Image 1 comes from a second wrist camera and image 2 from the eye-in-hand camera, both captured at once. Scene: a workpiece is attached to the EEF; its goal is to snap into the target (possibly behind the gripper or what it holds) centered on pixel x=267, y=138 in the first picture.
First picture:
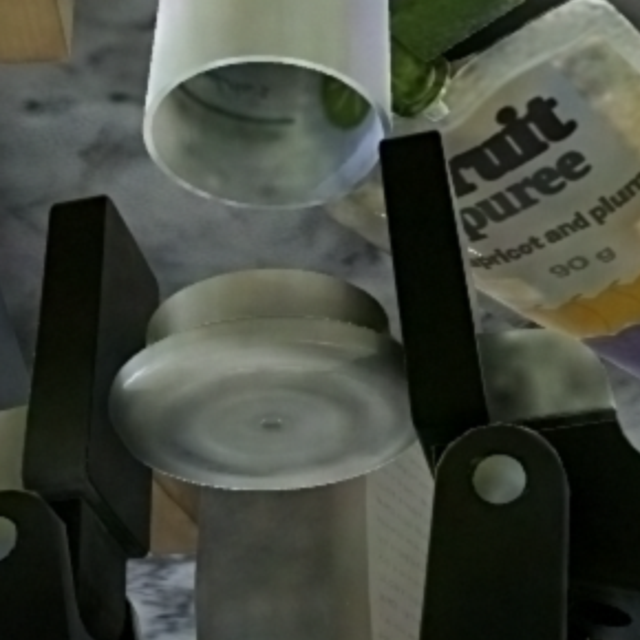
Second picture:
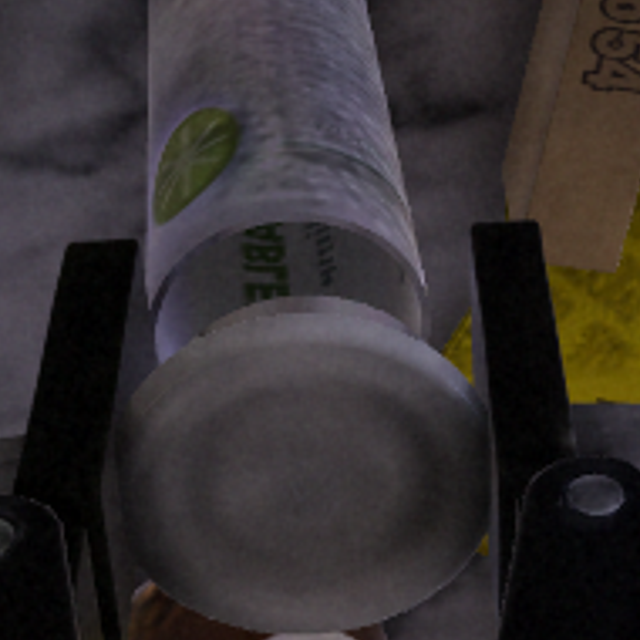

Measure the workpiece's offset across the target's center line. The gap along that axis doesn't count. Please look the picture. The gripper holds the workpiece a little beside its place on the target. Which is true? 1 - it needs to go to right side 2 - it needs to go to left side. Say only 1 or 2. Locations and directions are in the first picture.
2

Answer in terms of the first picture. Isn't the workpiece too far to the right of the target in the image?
Yes

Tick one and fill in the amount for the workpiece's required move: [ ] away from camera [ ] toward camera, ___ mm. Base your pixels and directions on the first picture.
Toward camera, 6.9 mm

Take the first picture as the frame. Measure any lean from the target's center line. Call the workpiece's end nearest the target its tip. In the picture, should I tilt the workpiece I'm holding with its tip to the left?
No
